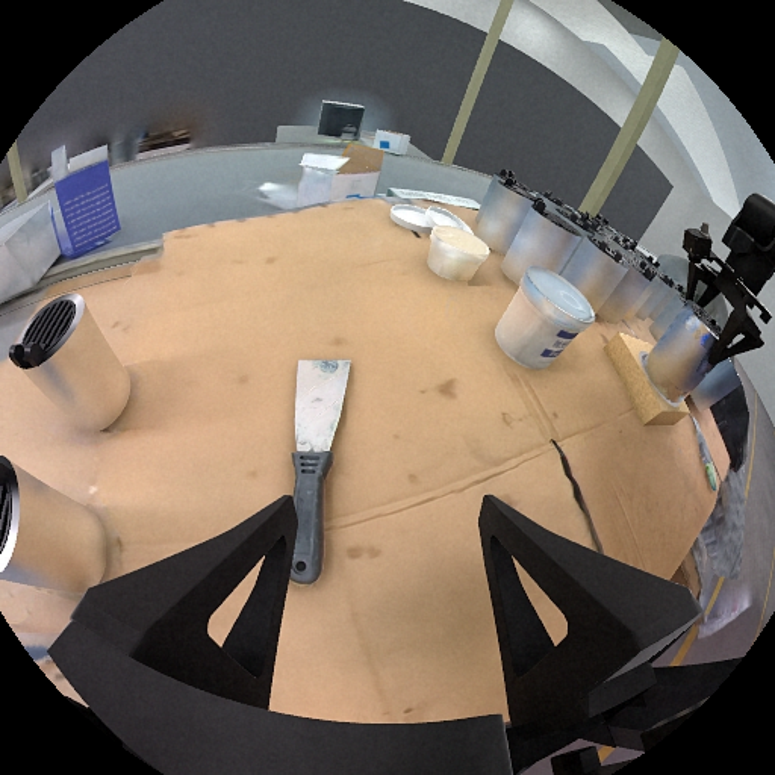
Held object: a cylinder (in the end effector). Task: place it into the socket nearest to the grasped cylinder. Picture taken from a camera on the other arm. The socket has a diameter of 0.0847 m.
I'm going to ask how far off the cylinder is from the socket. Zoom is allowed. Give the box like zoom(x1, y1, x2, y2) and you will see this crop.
zoom(605, 260, 775, 430)
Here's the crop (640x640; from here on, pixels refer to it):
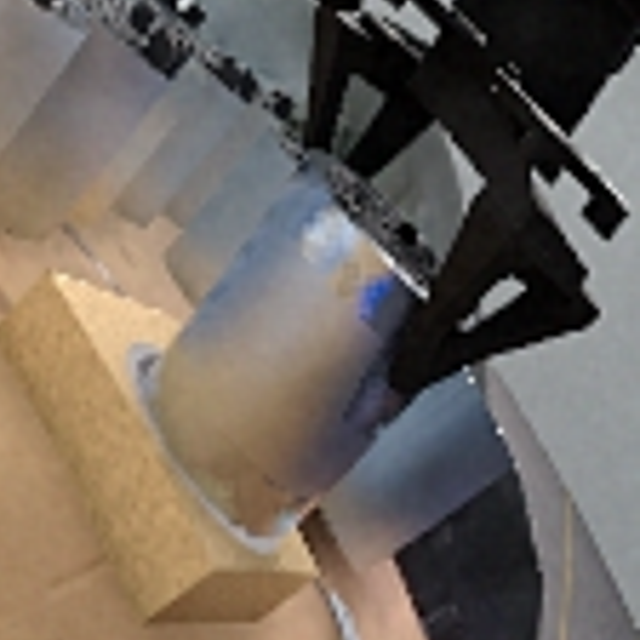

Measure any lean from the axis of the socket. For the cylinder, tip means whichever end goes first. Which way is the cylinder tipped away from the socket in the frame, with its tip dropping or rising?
dropping

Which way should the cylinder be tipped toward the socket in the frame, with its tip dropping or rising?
rising

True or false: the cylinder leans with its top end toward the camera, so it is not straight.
True
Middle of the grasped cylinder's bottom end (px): (222, 447)
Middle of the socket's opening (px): (207, 443)
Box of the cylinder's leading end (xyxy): [144, 363, 293, 539]
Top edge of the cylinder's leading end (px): (152, 366)
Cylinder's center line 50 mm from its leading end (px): (301, 355)
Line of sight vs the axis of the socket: 72.4°
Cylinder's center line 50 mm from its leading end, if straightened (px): (312, 363)
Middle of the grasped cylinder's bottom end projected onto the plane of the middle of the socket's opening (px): (209, 458)
